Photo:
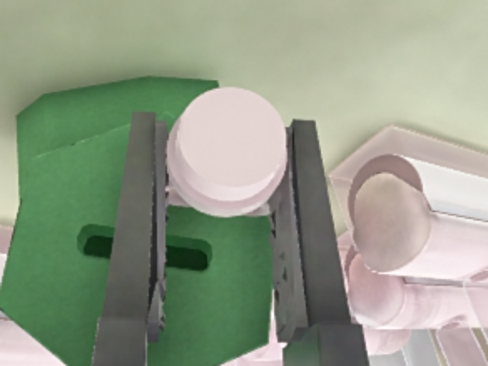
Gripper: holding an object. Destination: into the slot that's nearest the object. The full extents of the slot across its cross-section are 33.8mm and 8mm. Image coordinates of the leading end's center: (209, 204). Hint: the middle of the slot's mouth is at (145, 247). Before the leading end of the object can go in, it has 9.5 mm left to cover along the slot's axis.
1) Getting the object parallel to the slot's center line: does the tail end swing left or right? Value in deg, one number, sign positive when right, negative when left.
-0.5

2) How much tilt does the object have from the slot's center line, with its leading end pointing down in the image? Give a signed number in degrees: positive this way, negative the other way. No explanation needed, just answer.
1.0

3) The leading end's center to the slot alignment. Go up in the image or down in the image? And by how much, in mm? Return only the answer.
8.5 mm down

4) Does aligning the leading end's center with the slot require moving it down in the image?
Yes

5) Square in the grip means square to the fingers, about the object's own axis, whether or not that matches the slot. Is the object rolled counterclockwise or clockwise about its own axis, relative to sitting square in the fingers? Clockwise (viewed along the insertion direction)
Clockwise

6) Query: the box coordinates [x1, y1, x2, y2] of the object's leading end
[158, 192, 259, 217]

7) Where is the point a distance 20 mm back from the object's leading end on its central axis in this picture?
(219, 175)

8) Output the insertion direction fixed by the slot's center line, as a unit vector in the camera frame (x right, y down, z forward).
[-0.07, 0.30, 0.95]

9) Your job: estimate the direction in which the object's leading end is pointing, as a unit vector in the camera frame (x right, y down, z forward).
[-0.07, 0.32, 0.94]

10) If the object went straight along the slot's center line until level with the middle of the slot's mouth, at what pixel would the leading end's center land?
(205, 215)

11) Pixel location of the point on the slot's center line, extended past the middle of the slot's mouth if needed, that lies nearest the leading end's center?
(144, 238)
